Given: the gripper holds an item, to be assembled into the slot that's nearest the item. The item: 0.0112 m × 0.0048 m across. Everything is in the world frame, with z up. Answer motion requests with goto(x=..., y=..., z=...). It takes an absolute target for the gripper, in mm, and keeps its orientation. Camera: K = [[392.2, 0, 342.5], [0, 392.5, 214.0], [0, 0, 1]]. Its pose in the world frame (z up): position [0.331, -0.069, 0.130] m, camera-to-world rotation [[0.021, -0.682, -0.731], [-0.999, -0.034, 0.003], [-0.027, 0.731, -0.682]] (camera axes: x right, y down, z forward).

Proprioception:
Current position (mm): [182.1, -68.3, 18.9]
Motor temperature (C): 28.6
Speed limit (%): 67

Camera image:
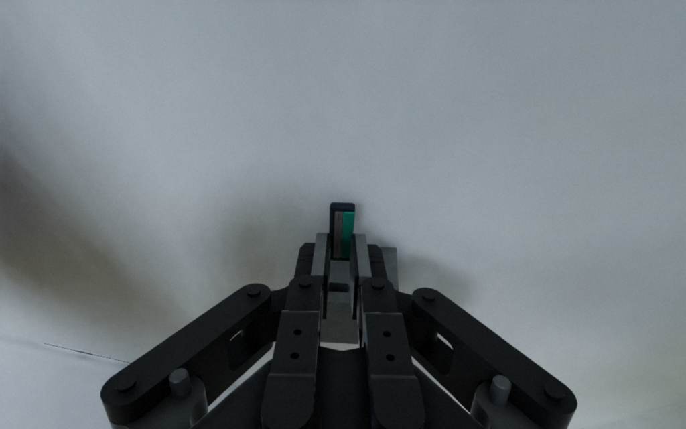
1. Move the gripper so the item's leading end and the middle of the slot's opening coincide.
goto(x=160.7, y=-68.0, z=23.0)
